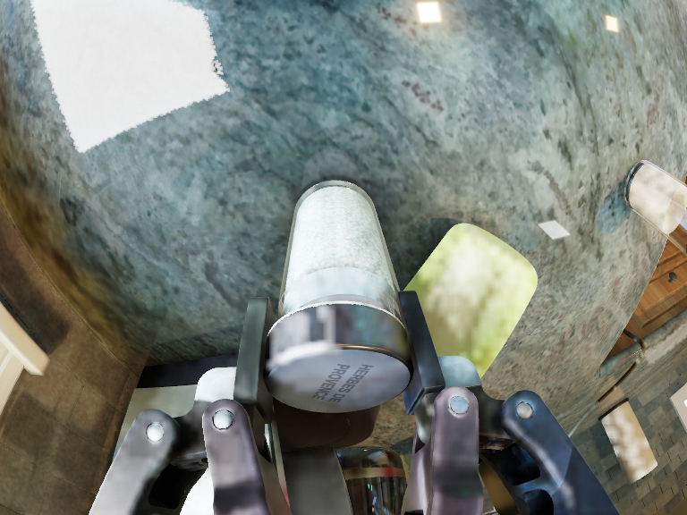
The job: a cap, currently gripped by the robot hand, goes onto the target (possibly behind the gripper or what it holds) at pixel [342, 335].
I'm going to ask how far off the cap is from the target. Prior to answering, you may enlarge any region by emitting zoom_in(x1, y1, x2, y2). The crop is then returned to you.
zoom_in(200, 240, 460, 500)
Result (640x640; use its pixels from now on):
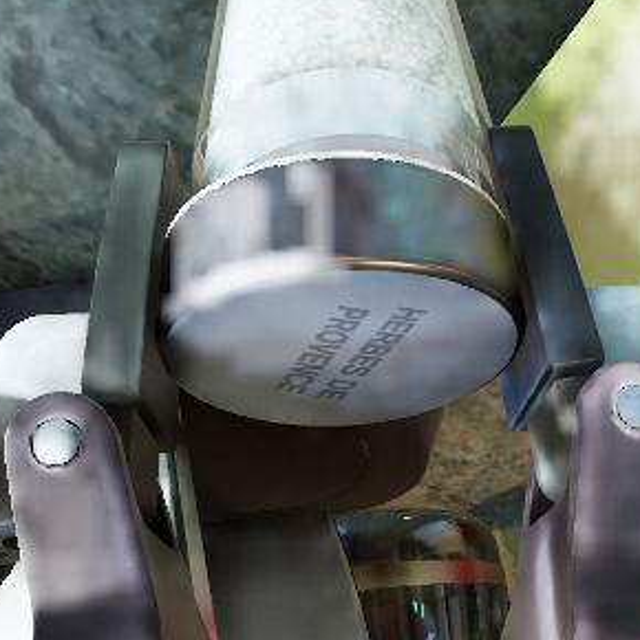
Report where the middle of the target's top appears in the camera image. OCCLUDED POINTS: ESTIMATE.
(350, 237)
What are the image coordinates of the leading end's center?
(336, 264)
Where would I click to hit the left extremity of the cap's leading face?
(165, 269)
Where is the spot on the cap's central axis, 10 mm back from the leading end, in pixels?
(340, 331)
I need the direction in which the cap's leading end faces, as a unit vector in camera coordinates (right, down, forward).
[-0.05, -0.63, 0.77]
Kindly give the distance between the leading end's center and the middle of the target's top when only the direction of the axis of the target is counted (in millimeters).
4.3 mm
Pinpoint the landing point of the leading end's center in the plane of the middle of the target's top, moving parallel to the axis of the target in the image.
(335, 238)
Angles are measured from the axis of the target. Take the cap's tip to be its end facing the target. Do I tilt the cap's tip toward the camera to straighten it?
No.
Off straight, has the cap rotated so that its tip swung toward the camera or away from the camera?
Toward the camera
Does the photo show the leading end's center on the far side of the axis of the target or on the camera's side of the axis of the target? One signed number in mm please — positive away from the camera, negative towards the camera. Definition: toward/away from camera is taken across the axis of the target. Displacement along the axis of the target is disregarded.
0.2
